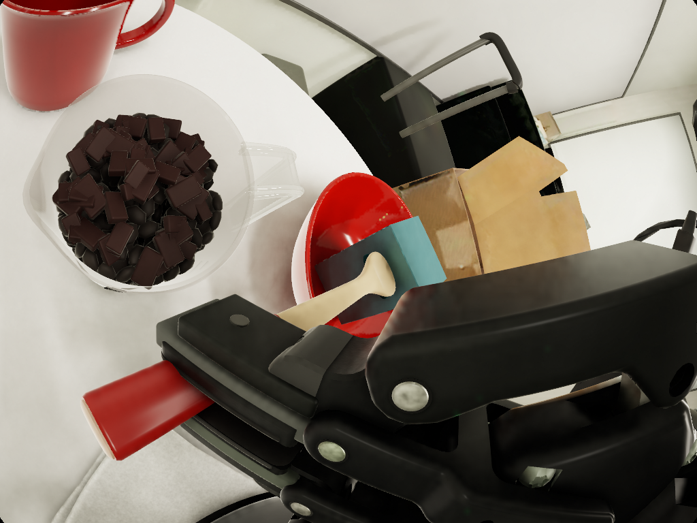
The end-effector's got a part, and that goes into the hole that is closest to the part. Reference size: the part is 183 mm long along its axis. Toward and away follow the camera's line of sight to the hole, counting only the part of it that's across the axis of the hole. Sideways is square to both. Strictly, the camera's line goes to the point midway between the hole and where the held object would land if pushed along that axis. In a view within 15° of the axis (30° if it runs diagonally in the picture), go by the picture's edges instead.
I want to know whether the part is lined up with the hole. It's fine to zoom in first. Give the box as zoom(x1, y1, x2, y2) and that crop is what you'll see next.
zoom(240, 190, 440, 390)
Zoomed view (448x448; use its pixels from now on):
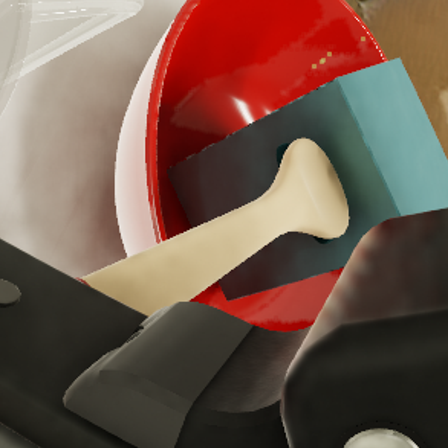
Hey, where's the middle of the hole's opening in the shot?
(305, 194)
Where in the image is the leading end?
(334, 178)
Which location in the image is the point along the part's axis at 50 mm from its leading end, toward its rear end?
(270, 215)
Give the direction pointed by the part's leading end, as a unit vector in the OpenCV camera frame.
[0.42, -0.15, 0.90]
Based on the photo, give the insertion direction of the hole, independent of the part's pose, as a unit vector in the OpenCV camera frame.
[0.59, -0.26, 0.76]
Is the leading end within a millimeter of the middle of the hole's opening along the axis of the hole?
Yes
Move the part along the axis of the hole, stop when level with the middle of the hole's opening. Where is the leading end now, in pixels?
(334, 178)
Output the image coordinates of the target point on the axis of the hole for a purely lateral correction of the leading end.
(304, 194)
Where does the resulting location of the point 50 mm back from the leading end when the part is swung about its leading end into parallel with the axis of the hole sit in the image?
(233, 235)
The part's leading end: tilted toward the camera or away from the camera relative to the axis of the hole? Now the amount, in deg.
Away, 14°
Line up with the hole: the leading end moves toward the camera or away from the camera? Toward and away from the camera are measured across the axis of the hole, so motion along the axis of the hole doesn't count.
Away
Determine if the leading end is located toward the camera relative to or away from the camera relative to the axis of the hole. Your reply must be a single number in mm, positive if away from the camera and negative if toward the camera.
-12.7
